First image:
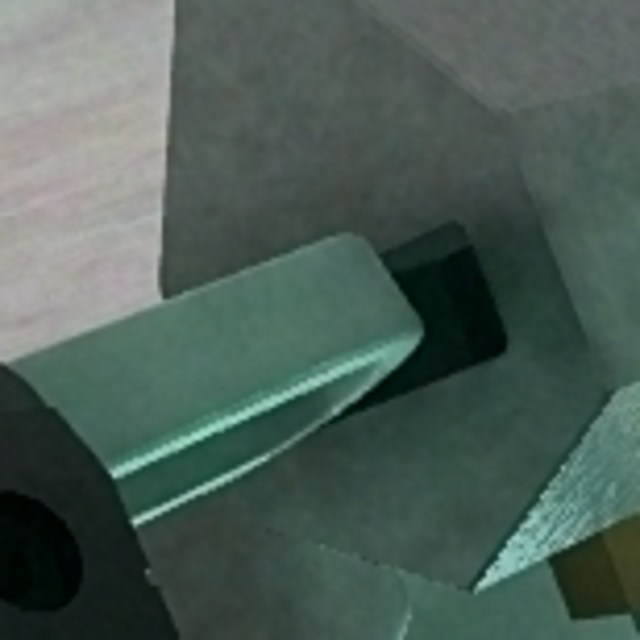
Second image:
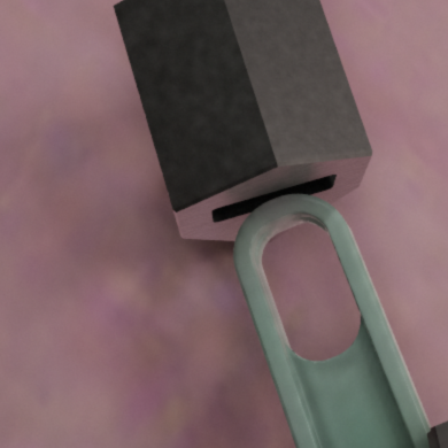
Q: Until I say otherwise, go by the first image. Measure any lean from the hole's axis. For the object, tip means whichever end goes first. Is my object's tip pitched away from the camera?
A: No.

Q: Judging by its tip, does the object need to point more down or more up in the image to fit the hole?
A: down

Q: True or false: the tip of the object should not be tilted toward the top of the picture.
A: True

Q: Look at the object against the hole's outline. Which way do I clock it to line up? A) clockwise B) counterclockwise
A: A

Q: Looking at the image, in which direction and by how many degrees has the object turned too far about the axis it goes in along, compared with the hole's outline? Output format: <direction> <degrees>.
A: counterclockwise 13

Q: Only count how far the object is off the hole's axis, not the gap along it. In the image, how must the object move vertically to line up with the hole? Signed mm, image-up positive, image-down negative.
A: -0.7 mm
